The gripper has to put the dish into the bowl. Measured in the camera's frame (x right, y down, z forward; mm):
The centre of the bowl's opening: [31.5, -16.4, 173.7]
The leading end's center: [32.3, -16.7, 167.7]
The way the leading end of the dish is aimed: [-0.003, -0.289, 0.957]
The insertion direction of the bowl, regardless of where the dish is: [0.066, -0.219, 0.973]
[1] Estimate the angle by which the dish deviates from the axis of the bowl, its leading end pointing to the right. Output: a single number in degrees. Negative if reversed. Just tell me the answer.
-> -4
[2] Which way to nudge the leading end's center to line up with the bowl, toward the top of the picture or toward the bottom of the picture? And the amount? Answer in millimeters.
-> Down, 2 mm
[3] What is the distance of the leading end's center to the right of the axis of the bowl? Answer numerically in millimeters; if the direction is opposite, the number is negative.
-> 1
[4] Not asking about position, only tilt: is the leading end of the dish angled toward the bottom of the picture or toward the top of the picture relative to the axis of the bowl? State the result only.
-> Up
